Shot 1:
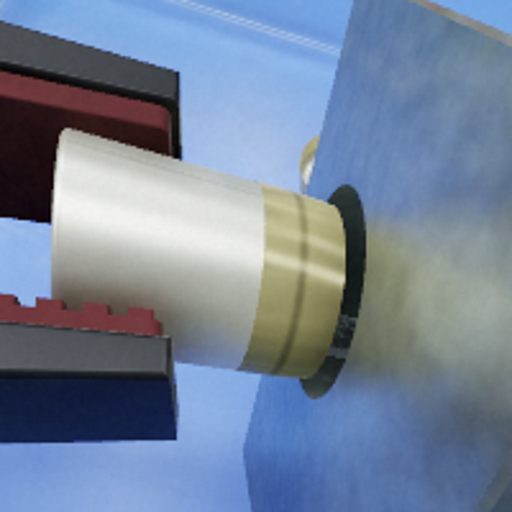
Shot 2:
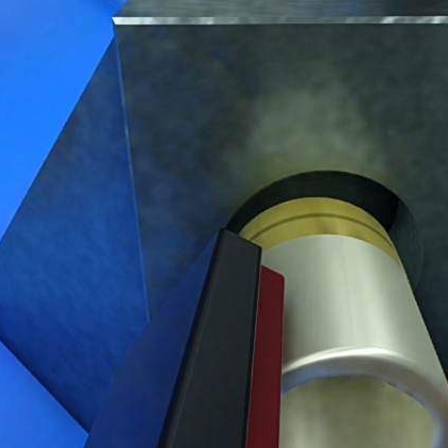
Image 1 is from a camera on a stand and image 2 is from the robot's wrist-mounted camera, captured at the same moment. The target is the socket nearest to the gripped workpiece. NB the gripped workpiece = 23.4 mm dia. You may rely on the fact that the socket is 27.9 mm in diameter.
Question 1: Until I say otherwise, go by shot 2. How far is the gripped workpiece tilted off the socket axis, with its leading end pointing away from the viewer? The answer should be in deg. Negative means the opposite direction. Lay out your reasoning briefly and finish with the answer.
If it were straight, the gripped workpiece would be seen about 34° from end-on
It's seen about 34° from end-on
Its tail end leans 34 - 34 = 0°
Answer: 0
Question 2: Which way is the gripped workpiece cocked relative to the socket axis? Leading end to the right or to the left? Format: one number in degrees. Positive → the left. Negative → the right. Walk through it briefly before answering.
Leading end at [311, 274]
20 mm back along its center line: [328, 378]
If it were straight, that would be at [325, 379]
The difference has a component of 3.5 px to the right
At about 9.45 px/mm, that's 3.5 / 9.45 = 0.4 mm
Its tail end leans asin(0.4 / 20) = 1° that way, so its leading end points to the left
Answer: 1
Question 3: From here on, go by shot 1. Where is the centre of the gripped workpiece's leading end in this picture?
[313, 294]
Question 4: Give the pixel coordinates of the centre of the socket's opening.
[325, 296]
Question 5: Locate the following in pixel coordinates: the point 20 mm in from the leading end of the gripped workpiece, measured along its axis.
[156, 261]
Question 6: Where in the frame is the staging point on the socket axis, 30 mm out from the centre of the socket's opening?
[71, 242]
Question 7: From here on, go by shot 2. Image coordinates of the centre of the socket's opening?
[321, 264]
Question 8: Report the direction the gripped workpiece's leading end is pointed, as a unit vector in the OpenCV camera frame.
[-0.15, -0.39, 0.91]
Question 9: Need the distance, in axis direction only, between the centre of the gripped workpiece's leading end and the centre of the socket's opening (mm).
1.1 mm
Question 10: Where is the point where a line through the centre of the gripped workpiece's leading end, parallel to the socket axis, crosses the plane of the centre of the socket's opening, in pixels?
[310, 269]
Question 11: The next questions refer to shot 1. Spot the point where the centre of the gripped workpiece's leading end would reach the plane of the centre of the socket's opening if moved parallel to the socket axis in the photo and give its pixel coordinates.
[321, 295]
